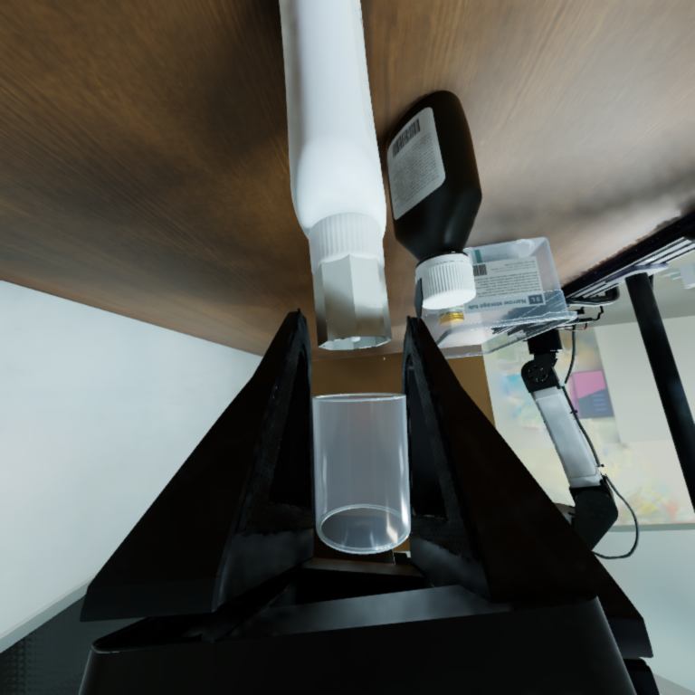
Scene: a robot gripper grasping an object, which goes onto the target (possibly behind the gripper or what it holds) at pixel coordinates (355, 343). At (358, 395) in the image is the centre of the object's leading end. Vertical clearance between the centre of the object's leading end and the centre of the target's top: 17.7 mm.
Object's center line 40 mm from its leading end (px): (363, 521)
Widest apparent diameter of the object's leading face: 93 px
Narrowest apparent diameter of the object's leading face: 5 px
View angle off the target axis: 80°
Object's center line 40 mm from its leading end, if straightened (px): (371, 524)
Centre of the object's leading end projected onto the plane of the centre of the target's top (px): (353, 343)
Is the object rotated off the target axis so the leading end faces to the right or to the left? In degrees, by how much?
Right, 4°
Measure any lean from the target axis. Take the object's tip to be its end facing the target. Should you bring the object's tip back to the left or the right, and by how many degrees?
The left, 4°
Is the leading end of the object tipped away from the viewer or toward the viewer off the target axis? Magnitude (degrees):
Toward, 3°
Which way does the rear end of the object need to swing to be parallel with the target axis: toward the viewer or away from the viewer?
Toward
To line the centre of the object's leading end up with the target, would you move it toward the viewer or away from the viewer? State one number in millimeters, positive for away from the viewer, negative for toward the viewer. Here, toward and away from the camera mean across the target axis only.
0.1
